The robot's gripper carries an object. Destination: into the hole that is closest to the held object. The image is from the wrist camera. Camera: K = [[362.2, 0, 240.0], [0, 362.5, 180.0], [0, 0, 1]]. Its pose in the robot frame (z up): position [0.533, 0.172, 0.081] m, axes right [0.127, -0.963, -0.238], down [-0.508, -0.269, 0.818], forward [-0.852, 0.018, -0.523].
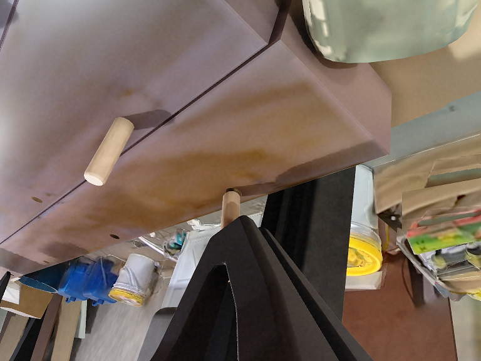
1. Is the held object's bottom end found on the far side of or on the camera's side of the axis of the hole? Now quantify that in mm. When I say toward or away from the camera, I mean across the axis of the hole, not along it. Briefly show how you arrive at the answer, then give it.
Leading end at (231, 196), hole at (233, 192)
Gap along the axis ≈ 1.7 mm
Pushed straight in, it lands at (232, 191)
Its miss has a component of 0.5 px towards the camera
Scale that way ≈ 1.5 px/mm
Offset = 0.5 / 1.5 = 0.3 mm
Answer: Camera's side, 0.3 mm

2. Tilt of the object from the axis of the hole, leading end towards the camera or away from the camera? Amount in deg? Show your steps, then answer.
Leading end at (231, 196)
10 mm back along its center line: (230, 219)
If it were straight, that would be at (223, 223)
The difference has a component of 3.7 px towards the camera
At about 1.37 px/mm, that's 3.7 / 1.37 = 2.7 mm
Its tail end leans asin(2.7 / 10) = 16° that way, so its leading end points away from the camera
Answer: Away, 16°

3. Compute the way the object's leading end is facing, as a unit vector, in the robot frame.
[-0.27, 0.18, -0.95]

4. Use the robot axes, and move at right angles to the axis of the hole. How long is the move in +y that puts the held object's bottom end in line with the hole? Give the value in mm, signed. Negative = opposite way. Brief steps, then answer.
Move right ≈ 0.3 mm, along [-0.03, -1.00, 0.00]
Move away from the camera ≈ 0.4 mm, along [-1.00, 0.03, 0.00]
y: 0.3 × -1.0 + 0.4 × 0.03 = -0.3 mm
Answer: -0.3

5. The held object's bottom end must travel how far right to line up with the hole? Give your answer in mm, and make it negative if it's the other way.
0.3

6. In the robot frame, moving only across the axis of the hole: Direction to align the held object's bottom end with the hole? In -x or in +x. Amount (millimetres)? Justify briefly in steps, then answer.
Move right ≈ 0.3 mm, along [-0.03, -1.00, 0.00]
Move away from the camera ≈ 0.4 mm, along [-1.00, 0.03, 0.00]
x: 0.3 × -0.03 + 0.4 × -1.0 = -0.4 mm
Answer: -x, 0.4 mm

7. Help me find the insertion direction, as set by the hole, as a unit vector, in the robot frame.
[0.00, 0.00, -1.00]

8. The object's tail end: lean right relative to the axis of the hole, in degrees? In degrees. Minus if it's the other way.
10

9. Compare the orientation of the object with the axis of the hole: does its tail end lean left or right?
Right

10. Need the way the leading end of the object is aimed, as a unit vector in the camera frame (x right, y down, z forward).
[0.02, -0.69, 0.73]

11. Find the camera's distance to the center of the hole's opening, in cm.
11.9 cm

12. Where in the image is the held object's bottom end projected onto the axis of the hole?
(232, 196)
